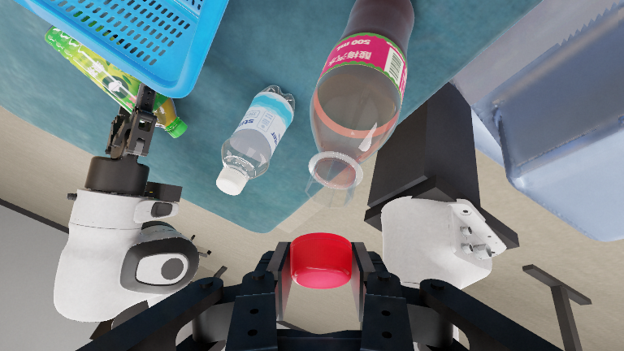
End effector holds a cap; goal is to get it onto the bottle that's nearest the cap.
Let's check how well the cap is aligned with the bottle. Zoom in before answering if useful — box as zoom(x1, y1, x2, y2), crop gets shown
zoom(210, 140, 400, 330)
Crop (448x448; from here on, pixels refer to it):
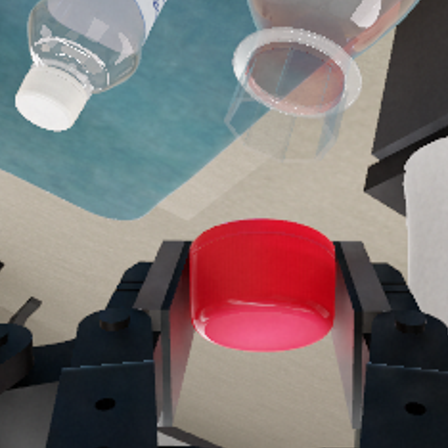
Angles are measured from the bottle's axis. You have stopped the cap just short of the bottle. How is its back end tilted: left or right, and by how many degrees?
Right, 15°
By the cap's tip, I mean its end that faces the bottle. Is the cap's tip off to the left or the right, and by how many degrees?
The left, 15°
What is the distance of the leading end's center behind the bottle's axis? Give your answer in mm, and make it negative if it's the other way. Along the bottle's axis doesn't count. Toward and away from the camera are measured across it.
13
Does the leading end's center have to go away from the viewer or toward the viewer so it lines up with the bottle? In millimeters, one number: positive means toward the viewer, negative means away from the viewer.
13
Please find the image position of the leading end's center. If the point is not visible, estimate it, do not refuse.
[262, 251]
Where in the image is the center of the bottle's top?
[279, 131]
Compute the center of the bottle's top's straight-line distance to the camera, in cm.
15.5 cm
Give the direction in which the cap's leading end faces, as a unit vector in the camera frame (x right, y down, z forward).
[0.02, -0.78, 0.63]
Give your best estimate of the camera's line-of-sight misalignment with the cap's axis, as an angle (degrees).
65°
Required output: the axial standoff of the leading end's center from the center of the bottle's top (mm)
23 mm
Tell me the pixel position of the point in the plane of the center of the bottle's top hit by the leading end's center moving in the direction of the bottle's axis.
[287, 164]
